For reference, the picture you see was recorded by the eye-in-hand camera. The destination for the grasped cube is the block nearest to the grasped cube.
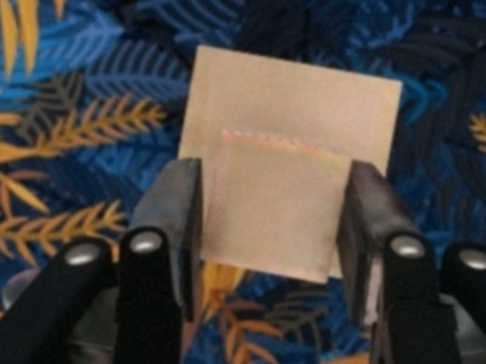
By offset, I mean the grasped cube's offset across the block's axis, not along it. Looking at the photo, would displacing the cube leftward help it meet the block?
No

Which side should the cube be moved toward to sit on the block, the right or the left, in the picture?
right

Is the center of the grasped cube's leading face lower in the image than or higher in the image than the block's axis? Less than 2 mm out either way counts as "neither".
lower

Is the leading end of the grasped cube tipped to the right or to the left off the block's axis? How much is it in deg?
right, 3.8°

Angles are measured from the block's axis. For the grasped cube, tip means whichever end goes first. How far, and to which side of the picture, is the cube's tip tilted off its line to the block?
3.8° to the right

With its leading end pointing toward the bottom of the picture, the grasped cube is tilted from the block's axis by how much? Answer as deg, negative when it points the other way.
-4.1

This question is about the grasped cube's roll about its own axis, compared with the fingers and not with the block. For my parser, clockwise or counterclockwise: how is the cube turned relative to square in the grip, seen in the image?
clockwise

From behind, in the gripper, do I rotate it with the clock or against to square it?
against

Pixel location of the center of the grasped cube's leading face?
[272, 188]

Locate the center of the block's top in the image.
[282, 164]

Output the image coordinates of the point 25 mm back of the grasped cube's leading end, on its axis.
[274, 204]

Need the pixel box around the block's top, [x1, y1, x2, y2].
[161, 43, 404, 283]

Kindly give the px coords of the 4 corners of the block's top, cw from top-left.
[197, 43], [404, 80], [366, 283], [161, 247]

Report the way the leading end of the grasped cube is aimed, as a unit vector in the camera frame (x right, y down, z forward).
[0.06, -0.11, 0.99]

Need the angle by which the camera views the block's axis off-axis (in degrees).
6.4°

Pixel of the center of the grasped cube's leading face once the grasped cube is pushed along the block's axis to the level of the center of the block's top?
[267, 184]
